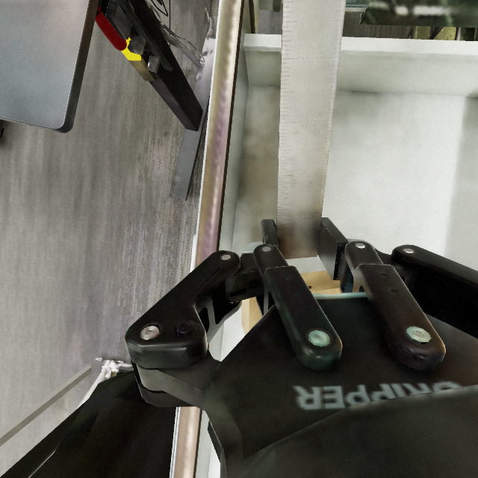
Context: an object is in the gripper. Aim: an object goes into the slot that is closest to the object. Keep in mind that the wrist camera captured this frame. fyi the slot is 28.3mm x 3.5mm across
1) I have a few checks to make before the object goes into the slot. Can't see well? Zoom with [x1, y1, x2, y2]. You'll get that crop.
[190, 100, 470, 380]
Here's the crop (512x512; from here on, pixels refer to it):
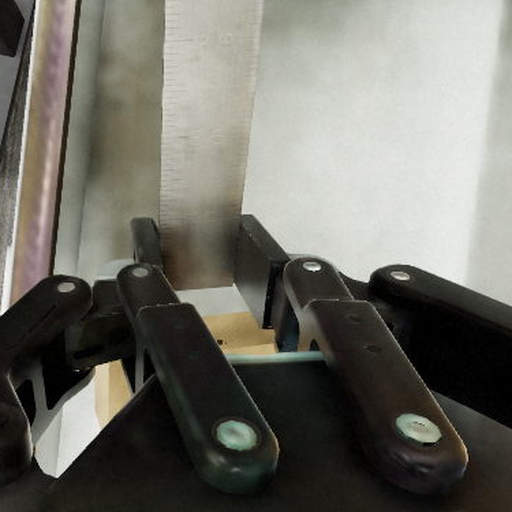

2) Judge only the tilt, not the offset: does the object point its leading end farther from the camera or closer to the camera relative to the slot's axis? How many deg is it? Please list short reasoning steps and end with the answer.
If it were straight, the object would be seen about 63° from end-on
It's seen about 59° from end-on
Its back end leans 63 - 59 = 4° closer to the camera, so its leading end points farther from the camera
Answer: 4° farther

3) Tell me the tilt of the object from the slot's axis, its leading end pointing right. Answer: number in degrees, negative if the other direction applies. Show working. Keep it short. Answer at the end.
Leading end at (194, 288)
50 mm back along its center line: (205, 140)
If it were straight, that would be at (207, 138)
The difference has a component of 1.7 px left
At about 3.51 px/mm, that's 1.7 / 3.51 = 0.5 mm
Its back end leans asin(0.5 / 50) = 1° that way, so its leading end points right
Answer: 1

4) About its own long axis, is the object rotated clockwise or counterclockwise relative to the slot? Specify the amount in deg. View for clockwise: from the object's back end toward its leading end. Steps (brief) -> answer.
Across its leading end, its midline runs from (156, 291) to (232, 285)
Matched to the slot, that would run from (157, 294) to (230, 283)
So it's rolled about 6° clockwise
Answer: 6° clockwise

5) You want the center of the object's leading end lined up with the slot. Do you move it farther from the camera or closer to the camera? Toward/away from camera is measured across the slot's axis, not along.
farther

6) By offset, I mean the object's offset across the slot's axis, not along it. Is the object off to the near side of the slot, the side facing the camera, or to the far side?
near
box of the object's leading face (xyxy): [156, 284, 233, 292]
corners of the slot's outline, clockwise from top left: (153, 348), (223, 339), (227, 344), (156, 353)
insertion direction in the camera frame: [0.01, 0.92, 0.39]
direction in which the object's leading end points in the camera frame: [0.04, 0.89, 0.46]
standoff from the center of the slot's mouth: 29.7 mm
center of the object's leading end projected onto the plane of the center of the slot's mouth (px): (188, 362)
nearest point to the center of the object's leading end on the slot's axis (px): (196, 275)
